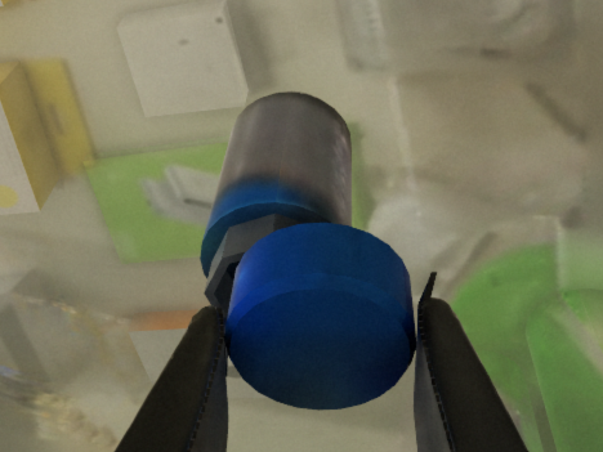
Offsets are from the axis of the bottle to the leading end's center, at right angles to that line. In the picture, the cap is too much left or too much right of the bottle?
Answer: Too much right
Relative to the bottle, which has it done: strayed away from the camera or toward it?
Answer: toward
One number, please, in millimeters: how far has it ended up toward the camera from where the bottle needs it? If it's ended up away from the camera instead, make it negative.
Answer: +6.1 mm
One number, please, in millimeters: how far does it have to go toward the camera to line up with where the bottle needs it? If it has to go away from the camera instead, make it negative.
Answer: -6.1 mm
